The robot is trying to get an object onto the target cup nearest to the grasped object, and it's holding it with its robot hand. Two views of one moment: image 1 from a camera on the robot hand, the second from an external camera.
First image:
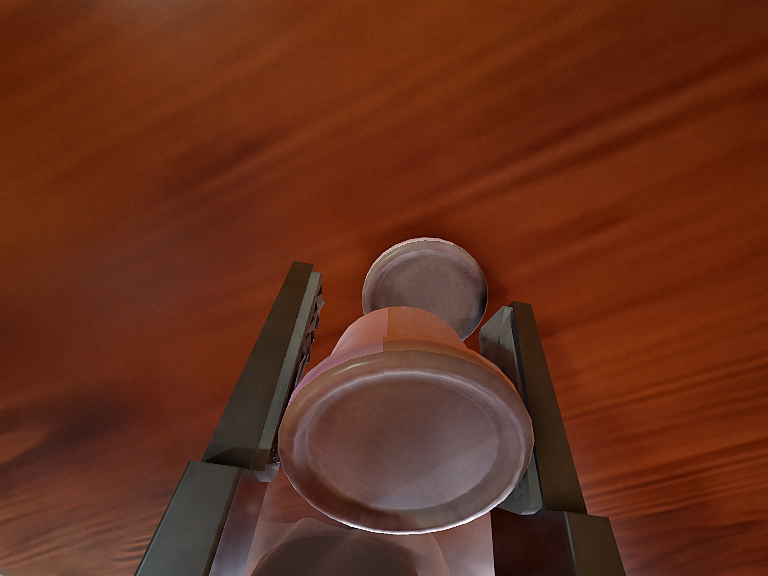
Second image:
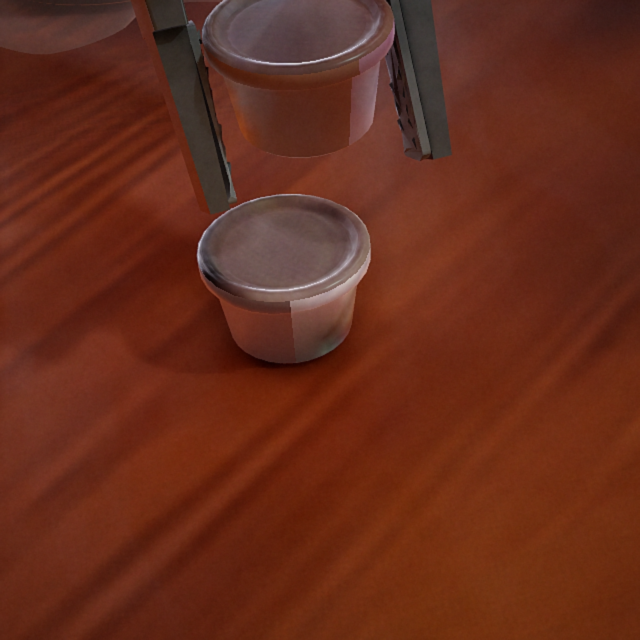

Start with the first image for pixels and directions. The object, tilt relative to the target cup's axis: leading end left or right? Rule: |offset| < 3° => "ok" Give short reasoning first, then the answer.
Leading end at [399, 361]
20 mm back along its center line: [403, 431]
If it were straight, that would be at [401, 431]
The difference has a component of 1.8 px right
At about 5.65 px/mm, that's 1.8 / 5.65 = 0.3 mm
Its rear end leans asin(0.3 / 20) = 1° that way, so its leading end points left
Answer: ok

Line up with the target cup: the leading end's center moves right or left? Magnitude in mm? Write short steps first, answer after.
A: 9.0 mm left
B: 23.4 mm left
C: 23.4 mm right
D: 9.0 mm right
Leading end at [399, 361], target cup at [424, 303]
Gap along the axis ≈ 30.2 mm
Pushed straight on, it lands at [396, 303]
Its miss has a component of 27.7 px left
Scale that way ≈ 3.09 px/mm
Offset = 27.7 / 3.09 = 9.0 mm
Answer: D
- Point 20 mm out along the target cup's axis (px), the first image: [432, 337]
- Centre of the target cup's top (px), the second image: [283, 242]
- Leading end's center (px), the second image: [307, 121]
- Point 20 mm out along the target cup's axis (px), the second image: [275, 172]
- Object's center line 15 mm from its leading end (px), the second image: [301, 63]
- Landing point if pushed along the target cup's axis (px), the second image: [316, 229]

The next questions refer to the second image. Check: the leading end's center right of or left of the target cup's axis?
Right

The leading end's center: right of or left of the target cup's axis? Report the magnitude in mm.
8.1 mm right
